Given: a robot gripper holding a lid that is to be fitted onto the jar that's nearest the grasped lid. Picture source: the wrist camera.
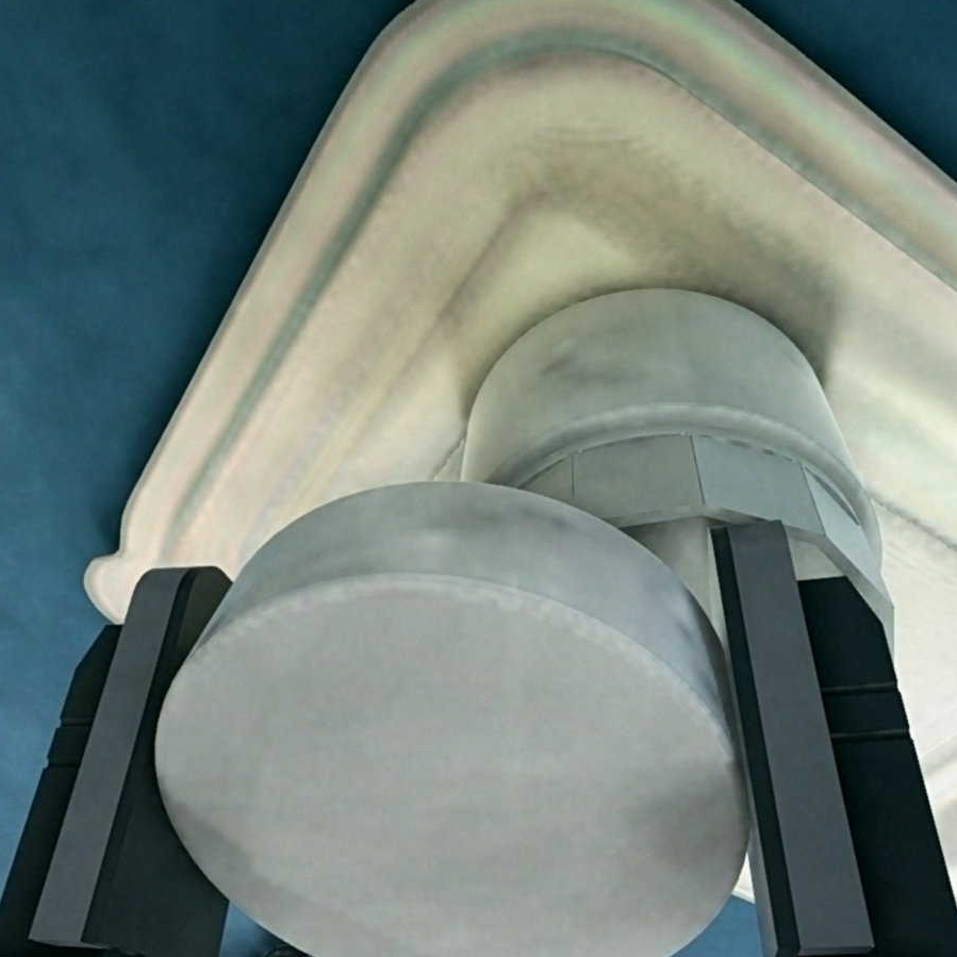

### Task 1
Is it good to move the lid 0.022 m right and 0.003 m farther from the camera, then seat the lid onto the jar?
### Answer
Not yet. Swing the lid's rear end 4 degrees right and 7 degrees farther from the camera, pivoting on its leading end. Then make that move, and guide it straight on.
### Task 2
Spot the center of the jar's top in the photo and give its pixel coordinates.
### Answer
(670, 676)
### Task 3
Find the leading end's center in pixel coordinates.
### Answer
(467, 701)
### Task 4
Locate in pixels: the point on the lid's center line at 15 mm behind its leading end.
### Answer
(443, 816)
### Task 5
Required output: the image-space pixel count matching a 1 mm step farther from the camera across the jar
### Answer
6.2
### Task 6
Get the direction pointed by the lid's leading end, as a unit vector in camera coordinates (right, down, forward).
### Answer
[0.13, -0.50, 0.85]
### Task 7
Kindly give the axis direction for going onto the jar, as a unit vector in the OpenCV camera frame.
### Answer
[0.06, -0.60, 0.80]
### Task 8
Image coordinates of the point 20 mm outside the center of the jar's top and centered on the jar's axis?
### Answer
(692, 842)
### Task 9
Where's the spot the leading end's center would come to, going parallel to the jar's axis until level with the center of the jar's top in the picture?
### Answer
(471, 659)
